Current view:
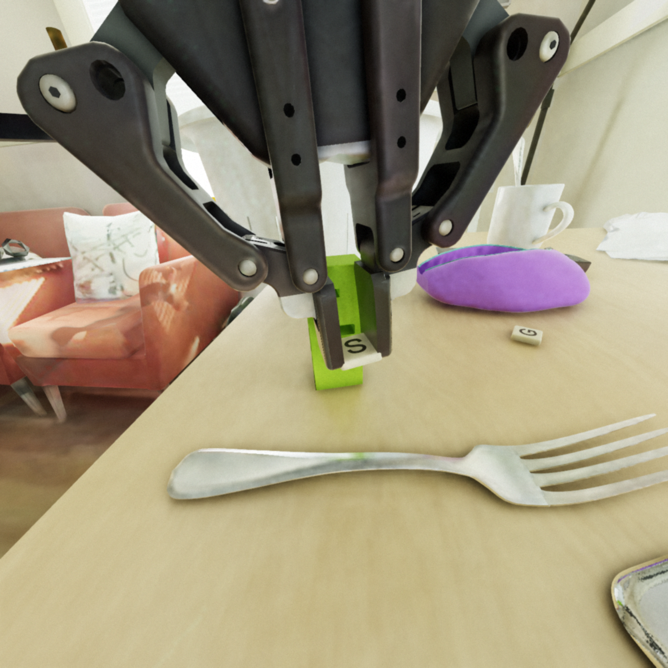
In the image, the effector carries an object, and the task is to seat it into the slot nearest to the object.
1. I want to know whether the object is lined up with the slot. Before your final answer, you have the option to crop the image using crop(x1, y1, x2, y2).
crop(300, 270, 400, 370)
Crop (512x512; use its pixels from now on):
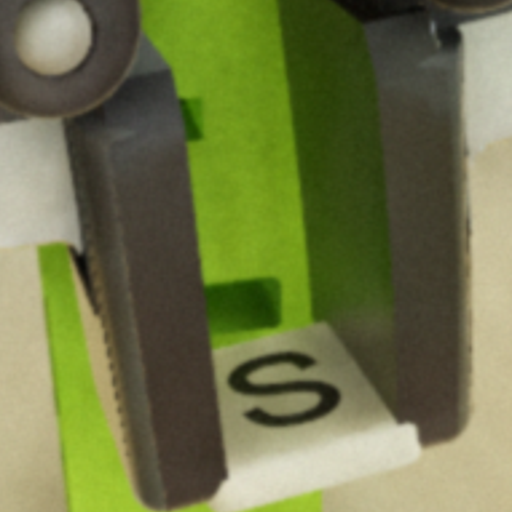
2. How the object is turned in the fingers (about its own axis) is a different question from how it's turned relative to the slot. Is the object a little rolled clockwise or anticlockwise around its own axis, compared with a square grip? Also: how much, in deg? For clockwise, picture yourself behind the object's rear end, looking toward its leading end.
0.9 degrees anticlockwise
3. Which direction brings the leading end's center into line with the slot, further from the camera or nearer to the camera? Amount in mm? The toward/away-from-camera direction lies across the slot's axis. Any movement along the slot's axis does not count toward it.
5 mm further
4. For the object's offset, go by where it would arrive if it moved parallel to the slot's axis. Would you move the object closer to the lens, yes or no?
No
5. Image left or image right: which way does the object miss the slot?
Image right
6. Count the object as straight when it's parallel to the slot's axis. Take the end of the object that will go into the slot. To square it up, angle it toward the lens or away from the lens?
Away from the lens
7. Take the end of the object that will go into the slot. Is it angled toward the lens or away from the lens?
Toward the lens
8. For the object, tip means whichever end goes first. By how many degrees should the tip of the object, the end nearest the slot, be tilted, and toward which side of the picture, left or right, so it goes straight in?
4.4° to the right
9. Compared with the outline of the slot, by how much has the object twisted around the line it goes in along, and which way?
Anticlockwise, 6.1°.
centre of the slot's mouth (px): (190, 312)
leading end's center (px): (253, 356)
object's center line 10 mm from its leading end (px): (286, 413)
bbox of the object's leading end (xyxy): [154, 311, 349, 402]
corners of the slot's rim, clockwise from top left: (95, 297), (281, 275), (281, 326), (100, 348)
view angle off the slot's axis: 30.4 degrees
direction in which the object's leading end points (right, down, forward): [-0.23, -0.48, 0.84]
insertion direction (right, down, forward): [-0.15, -0.49, 0.86]
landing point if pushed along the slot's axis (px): (215, 262)
